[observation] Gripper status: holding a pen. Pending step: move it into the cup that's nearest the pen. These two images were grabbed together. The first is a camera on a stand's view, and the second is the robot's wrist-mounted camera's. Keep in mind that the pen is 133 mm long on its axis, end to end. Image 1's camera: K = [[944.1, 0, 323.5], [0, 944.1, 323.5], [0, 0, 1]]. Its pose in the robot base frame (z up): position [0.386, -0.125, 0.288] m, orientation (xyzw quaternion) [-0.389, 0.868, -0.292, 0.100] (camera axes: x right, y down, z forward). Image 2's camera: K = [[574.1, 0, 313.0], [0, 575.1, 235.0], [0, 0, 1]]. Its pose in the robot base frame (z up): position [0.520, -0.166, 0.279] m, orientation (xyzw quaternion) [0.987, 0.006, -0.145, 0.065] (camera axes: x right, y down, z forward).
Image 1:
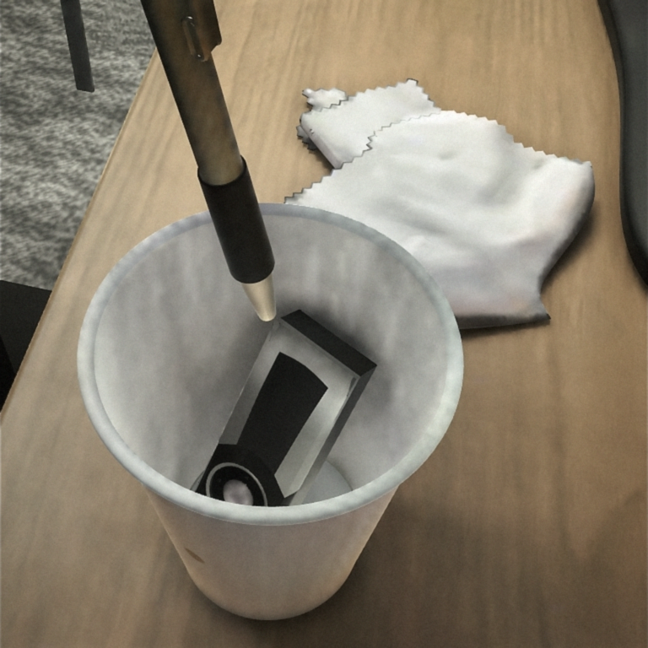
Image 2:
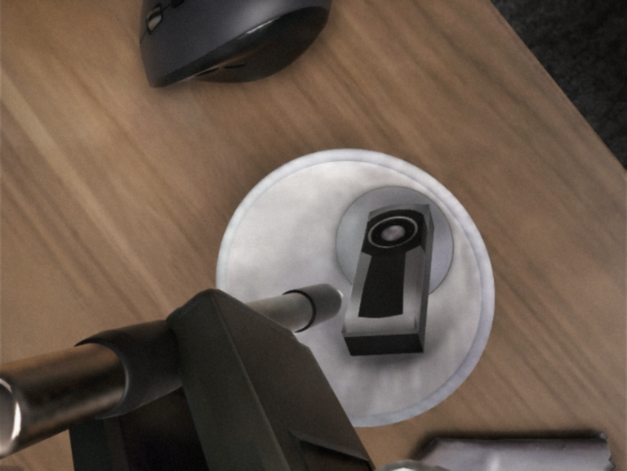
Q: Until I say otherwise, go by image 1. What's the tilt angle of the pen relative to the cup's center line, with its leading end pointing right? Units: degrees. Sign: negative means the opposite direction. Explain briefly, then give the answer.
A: Leading end at (267, 313)
50 mm back along its center line: (219, 162)
If it were straight, that would be at (268, 147)
The difference has a component of 48.5 px left
At about 5.64 px/mm, that's 48.5 / 5.64 = 8.6 mm
Its rear end leans asin(8.6 / 50) = 10° that way, so its leading end points right
Final answer: 10
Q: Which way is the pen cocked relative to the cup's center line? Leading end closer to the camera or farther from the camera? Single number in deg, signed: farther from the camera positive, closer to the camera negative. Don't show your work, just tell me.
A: 4
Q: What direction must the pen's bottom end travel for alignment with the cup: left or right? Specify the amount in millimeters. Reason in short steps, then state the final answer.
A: Leading end at (267, 313), cup at (272, 341)
Gap along the axis ≈ 11.6 mm
Pushed straight in, it lands at (267, 343)
Its miss has a component of 5.1 px left
Scale that way ≈ 4.32 px/mm
Offset = 5.1 / 4.32 = 1.2 mm
Final answer: 1.2 mm right
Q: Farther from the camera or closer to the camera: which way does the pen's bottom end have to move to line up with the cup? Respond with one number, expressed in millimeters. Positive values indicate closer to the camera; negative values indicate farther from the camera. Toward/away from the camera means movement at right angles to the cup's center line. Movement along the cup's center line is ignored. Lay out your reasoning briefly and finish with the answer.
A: Image 1: leading end at (267, 313), cup at (272, 341)
Image 2: leading end at (336, 297), cup at (344, 292)
Let g be the gap along the axis, d the offset away from image 1's camera, and s the offset to the right in image 1
s ≈ -1.2 mm
In image 1 it looks 6.1 mm out along the axis: 0.57 g + 0.82 d = 6.1
In image 2 it looks -0.7 mm across the axis (down is positive): 1.0 d + 0.07 s = -0.7
Solving: g = 11.6 mm, d = -0.6 mm
Final answer: -0.6
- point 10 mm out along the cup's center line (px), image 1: (272, 315)
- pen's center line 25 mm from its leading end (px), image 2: (318, 303)
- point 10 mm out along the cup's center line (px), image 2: (336, 300)
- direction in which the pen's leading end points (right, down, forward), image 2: [0.22, 0.04, 0.97]
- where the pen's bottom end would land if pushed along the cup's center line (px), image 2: (345, 288)
